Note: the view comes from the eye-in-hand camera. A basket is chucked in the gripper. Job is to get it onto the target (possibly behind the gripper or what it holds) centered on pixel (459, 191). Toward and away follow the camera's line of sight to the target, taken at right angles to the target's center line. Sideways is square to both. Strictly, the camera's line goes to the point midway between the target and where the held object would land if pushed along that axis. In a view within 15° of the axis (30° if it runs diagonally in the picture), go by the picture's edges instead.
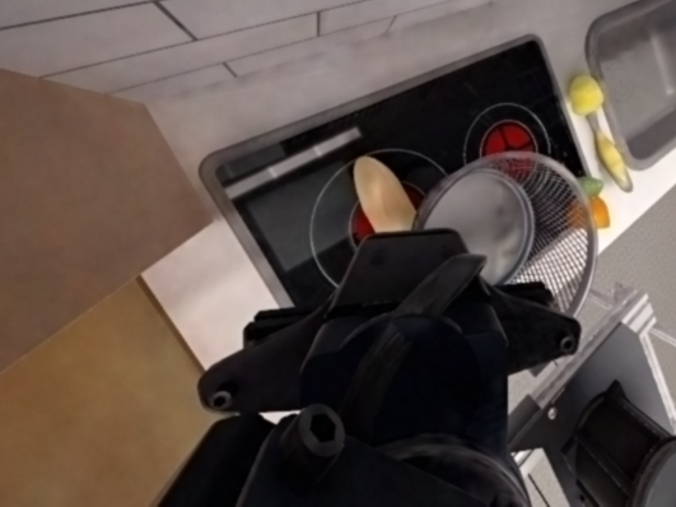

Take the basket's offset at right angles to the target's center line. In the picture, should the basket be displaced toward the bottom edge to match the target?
No

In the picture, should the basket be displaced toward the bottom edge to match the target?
No

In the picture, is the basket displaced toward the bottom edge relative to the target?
Yes

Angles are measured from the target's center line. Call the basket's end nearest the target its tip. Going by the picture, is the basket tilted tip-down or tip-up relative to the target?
tip-up

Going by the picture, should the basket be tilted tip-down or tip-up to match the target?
tip-down

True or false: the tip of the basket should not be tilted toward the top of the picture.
True

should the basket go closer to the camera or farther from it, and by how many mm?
farther from the camera, 3.7 mm

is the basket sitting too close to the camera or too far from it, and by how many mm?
too close to the camera, 3.7 mm
